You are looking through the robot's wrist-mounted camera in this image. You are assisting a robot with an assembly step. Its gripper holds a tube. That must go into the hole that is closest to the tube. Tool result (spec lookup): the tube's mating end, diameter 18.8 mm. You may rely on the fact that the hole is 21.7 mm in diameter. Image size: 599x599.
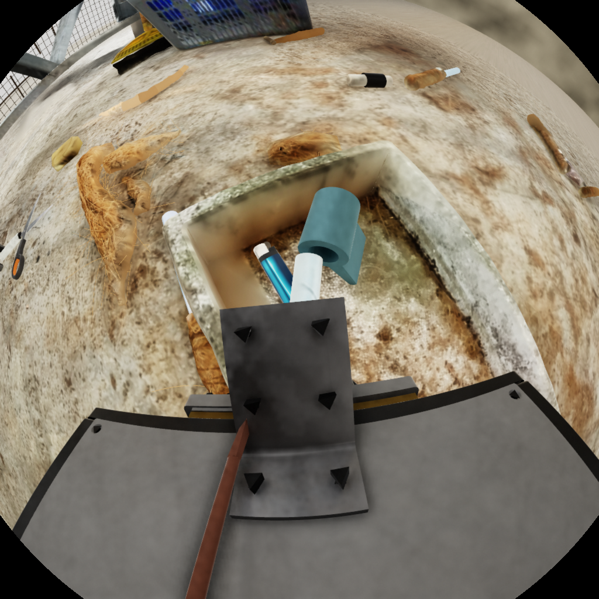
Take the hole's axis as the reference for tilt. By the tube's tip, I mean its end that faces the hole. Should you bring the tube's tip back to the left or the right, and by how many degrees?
The right, 10°
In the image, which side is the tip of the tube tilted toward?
Left
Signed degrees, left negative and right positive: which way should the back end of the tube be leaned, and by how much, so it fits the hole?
-10°
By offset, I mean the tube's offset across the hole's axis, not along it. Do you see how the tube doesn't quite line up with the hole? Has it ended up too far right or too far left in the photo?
It's ended up too far left.
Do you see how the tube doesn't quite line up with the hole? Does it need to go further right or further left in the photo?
It needs to go further right.
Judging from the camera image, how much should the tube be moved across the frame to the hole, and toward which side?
8 mm toward the right
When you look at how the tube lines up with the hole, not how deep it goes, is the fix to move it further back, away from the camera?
No
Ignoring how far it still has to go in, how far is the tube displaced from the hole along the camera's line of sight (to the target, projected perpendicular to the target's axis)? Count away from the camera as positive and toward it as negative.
+4 mm
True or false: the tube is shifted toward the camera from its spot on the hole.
False
